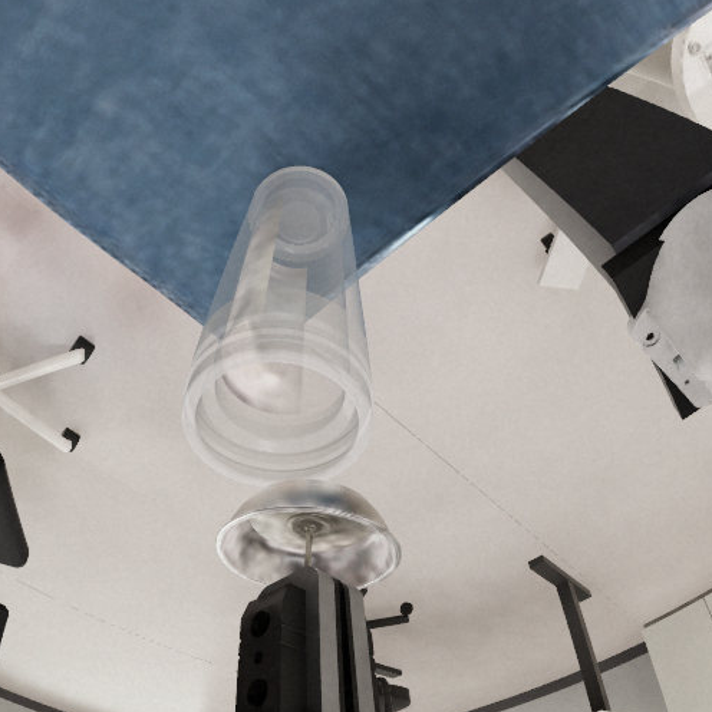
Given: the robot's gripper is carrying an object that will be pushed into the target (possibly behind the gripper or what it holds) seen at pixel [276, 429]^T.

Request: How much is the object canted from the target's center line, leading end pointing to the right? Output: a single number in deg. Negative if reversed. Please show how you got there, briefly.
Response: Leading end at (311, 509)
10 mm back along its center line: (309, 541)
If it were straight, that would be at (311, 540)
The difference has a component of 2.4 px to the left
At about 3.87 px/mm, that's 2.4 / 3.87 = 0.6 mm
Its rear end leans asin(0.6 / 10) = 3° that way, so its leading end points to the right
Final answer: +3
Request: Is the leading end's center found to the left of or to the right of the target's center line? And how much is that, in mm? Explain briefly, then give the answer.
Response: Leading end at (311, 509), target at (276, 429)
Gap along the axis ≈ 34.3 mm
Pushed straight in, it lands at (310, 422)
Its miss has a component of 33.9 px to the right
Scale that way ≈ 3.15 px/mm
Offset = 33.9 / 3.15 = 10.8 mm
Final answer: Right, 10.8 mm
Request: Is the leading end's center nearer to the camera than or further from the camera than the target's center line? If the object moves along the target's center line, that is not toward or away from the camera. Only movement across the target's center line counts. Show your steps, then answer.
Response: Leading end at (311, 509), target at (276, 429)
Gap along the axis ≈ 34.3 mm
Pushed straight in, it lands at (310, 422)
Its miss has a component of 8.7 px nearer to the camera
Scale that way ≈ 2.25 px/mm
Offset = 8.7 / 2.25 = 3.9 mm
Final answer: Nearer
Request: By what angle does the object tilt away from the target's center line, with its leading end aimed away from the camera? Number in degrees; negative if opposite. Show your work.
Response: Leading end at (311, 509)
10 mm back along its center line: (309, 541)
If it were straight, that would be at (311, 540)
The difference has a component of 1.4 px further from the camera
At about 2.09 px/mm, that's 1.4 / 2.09 = 0.7 mm
Its rear end leans asin(0.7 / 10) = 4° that way, so its leading end points nearer to the camera
Final answer: -4
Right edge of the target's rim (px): (359, 432)
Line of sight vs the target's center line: 45°
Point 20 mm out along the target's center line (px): (273, 477)
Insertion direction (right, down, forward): [-0.06, -0.64, 0.77]
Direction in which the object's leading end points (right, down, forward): [0.01, -0.69, 0.73]
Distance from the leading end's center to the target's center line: 11.4 mm
